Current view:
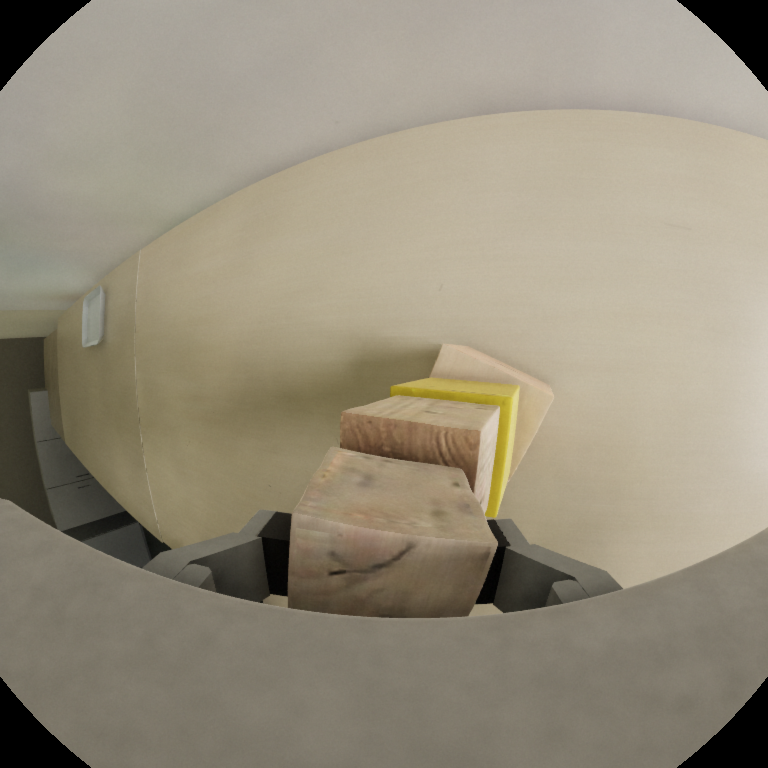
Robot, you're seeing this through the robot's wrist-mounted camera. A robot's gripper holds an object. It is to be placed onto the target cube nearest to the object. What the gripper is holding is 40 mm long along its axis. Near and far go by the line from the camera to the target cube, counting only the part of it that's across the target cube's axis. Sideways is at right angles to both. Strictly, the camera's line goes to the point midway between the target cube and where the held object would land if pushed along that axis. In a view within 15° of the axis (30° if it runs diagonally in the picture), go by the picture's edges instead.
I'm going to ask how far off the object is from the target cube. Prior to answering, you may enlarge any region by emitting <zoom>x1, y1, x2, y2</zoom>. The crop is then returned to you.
<zoom>200, 380, 540, 720</zoom>
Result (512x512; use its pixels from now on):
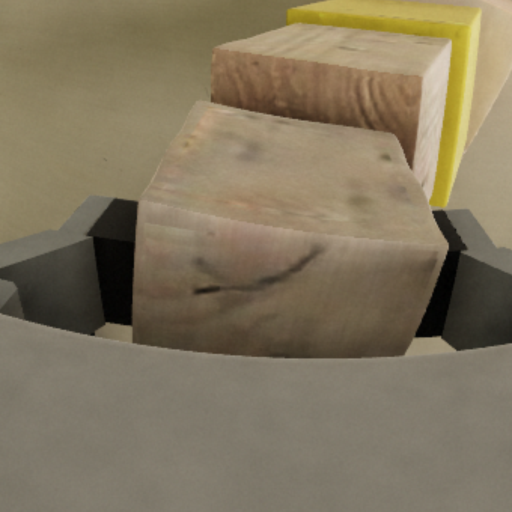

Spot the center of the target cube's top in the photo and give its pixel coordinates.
(302, 167)

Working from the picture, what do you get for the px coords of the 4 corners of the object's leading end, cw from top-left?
(196, 98), (395, 131), (350, 287), (177, 259)

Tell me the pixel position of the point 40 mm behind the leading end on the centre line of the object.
(271, 340)

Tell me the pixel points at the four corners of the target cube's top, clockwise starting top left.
(210, 45), (424, 74), (395, 282), (209, 230)

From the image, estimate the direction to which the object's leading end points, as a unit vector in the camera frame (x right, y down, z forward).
[0.03, -0.13, 0.99]

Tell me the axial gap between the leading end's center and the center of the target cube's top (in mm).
12 mm

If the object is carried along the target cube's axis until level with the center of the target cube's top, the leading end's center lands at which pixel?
(302, 182)

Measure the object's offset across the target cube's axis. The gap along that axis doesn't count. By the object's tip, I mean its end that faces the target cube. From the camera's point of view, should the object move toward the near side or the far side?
Toward the near side.

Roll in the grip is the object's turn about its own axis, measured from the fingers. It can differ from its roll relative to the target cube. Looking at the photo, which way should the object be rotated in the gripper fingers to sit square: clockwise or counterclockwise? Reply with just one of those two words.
counterclockwise

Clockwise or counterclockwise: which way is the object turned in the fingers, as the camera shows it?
clockwise

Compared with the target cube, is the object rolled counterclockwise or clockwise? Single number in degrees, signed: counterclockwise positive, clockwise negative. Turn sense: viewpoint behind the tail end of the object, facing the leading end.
-7.8

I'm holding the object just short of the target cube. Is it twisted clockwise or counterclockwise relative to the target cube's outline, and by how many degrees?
Clockwise, 7.8 degrees.

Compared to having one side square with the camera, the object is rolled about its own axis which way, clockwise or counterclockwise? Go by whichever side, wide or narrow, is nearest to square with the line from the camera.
Clockwise

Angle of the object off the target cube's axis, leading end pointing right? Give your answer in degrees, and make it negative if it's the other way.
-19.8
